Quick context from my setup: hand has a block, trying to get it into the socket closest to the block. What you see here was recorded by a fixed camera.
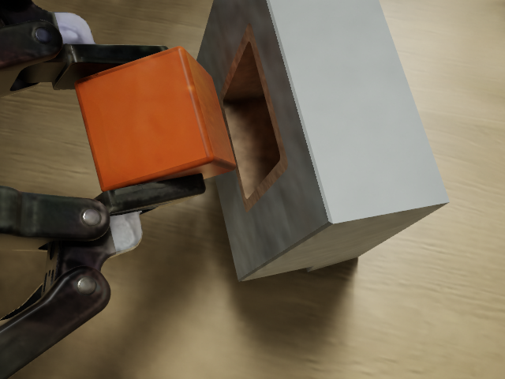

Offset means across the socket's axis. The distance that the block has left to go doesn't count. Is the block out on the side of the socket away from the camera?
Yes
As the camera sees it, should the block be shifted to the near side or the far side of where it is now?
the near side
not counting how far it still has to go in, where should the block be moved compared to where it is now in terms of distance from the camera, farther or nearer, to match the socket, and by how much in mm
nearer, 3 mm
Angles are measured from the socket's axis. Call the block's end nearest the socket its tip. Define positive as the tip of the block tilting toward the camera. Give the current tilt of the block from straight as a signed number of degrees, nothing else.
26
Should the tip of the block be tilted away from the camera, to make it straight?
Yes
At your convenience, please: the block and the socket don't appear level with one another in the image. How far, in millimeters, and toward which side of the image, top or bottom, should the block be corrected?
Toward the bottom, 6 mm
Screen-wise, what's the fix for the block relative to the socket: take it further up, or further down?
Take it further down on the screen.
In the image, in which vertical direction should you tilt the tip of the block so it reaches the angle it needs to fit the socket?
Down
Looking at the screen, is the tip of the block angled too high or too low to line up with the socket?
Too high
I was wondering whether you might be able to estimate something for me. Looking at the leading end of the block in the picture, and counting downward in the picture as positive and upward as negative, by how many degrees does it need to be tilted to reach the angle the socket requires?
+11°
